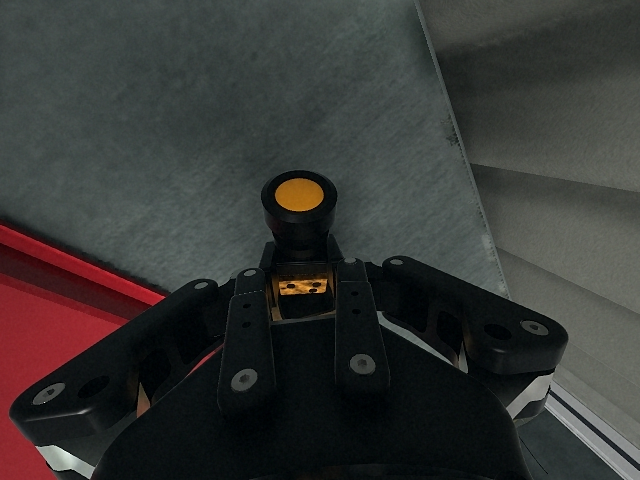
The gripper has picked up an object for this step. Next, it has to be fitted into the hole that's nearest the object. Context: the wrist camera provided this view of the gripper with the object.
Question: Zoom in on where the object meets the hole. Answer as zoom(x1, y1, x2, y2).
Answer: zoom(160, 130, 390, 360)
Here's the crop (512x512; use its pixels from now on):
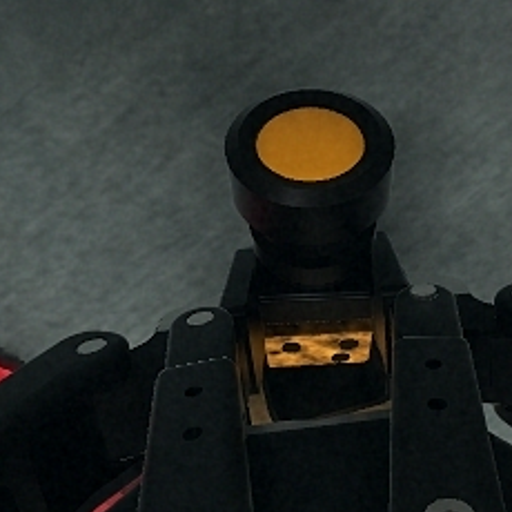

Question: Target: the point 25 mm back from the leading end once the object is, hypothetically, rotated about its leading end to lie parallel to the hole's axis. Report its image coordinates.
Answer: (312, 251)

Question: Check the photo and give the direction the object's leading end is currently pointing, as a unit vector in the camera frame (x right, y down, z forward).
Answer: [-0.04, 0.59, 0.81]

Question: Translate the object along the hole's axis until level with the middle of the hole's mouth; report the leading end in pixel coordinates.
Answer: (318, 345)

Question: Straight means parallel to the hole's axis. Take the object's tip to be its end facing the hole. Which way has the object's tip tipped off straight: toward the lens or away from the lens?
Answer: Away from the lens, by 12.9°.

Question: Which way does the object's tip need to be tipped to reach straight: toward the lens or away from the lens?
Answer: Toward the lens, by 12.9°.

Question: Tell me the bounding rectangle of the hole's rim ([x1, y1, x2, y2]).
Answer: [253, 302, 393, 427]

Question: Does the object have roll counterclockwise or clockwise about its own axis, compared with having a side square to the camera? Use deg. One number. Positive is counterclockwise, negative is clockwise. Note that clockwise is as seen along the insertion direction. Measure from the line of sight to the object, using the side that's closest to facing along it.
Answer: +0.6

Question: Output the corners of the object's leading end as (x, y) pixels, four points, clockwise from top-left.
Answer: (269, 269), (358, 265), (368, 362), (268, 368)

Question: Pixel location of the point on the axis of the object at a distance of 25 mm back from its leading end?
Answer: (314, 266)

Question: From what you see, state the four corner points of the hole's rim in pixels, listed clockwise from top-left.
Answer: (253, 326), (353, 302), (393, 395), (278, 427)

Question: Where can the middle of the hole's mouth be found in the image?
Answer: (319, 358)

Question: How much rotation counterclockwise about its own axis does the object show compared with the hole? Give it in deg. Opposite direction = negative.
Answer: -13.1

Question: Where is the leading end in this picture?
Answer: (316, 313)

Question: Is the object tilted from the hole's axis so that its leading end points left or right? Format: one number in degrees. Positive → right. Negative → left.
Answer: -0.9

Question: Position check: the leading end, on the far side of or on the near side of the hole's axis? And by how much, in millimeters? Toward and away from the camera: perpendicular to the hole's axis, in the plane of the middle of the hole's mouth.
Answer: 5.2 mm to the far side

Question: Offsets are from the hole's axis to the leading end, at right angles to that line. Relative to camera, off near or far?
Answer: Far

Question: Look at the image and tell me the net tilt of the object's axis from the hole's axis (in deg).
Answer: 12.9
